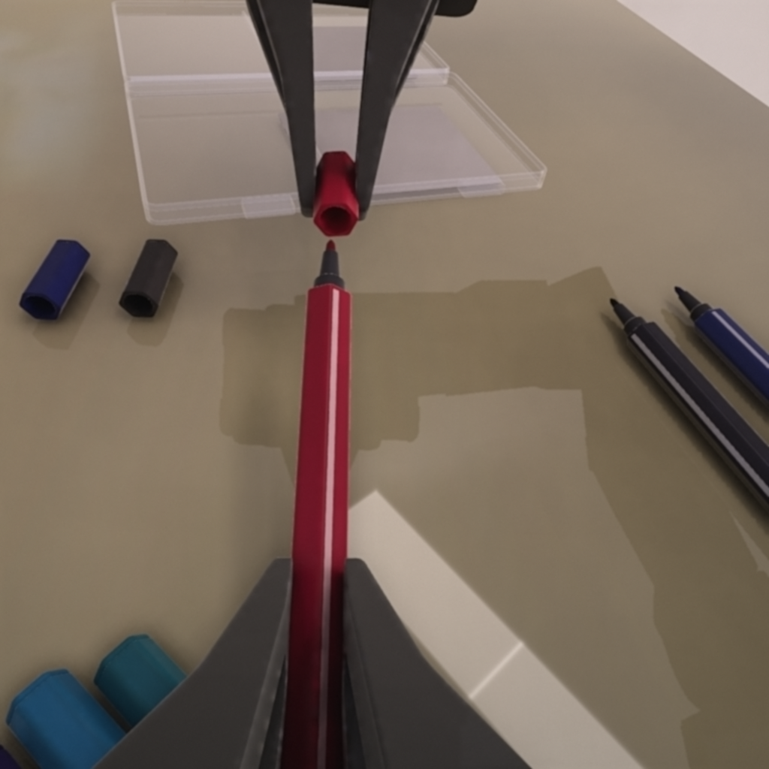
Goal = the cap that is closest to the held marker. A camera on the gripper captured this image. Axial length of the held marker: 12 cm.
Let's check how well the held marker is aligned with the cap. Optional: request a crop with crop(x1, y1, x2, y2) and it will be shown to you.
crop(190, 160, 420, 390)
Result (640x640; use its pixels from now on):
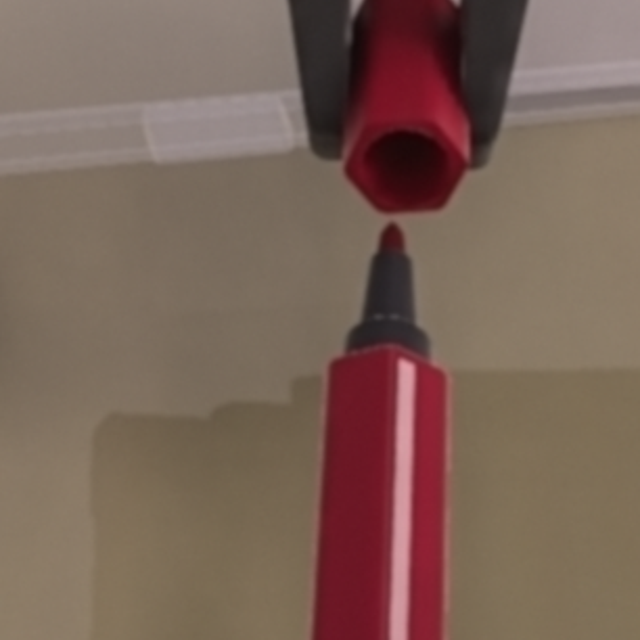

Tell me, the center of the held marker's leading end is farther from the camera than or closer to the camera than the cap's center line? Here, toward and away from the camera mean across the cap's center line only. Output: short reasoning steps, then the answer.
Leading end at (392, 221), cap at (405, 169)
Gap along the axis ≈ 11.6 mm
Pushed straight in, it lands at (394, 144)
Its miss has a component of 24.4 px closer to the camera
Scale that way ≈ 9.37 px/mm
Offset = 24.4 / 9.37 = 2.6 mm
Answer: Closer

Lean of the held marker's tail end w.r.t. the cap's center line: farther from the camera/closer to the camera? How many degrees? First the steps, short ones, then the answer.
If it were straight, the held marker would be seen about 36° from end-on
It's seen about 47° from end-on
Its tail end leans 47 - 36 = 11° farther from the camera, so its leading end points closer to the camera
Answer: Farther, 11 degrees

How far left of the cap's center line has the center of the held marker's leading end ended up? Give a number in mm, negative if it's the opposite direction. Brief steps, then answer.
Leading end at (392, 221), cap at (405, 169)
Gap along the axis ≈ 11.6 mm
Pushed straight in, it lands at (394, 144)
Its miss has a component of 11.5 px left
Scale that way ≈ 10.97 px/mm
Offset = 11.5 / 10.97 = 1.0 mm
Answer: 1.0

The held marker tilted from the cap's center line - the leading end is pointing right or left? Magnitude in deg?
Right, 1 degree

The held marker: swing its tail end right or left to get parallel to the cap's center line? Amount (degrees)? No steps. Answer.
Right, 1 degree

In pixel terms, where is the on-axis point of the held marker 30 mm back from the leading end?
(382, 513)

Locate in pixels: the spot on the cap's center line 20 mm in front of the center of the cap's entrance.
(403, 308)

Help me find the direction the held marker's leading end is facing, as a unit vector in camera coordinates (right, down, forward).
[-0.02, -0.87, 0.49]

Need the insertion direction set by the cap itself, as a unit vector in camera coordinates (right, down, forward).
[-0.04, -0.76, 0.64]

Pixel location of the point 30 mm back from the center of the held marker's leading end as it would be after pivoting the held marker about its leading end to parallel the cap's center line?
(386, 465)

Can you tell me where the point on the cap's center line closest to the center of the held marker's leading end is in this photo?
(404, 246)
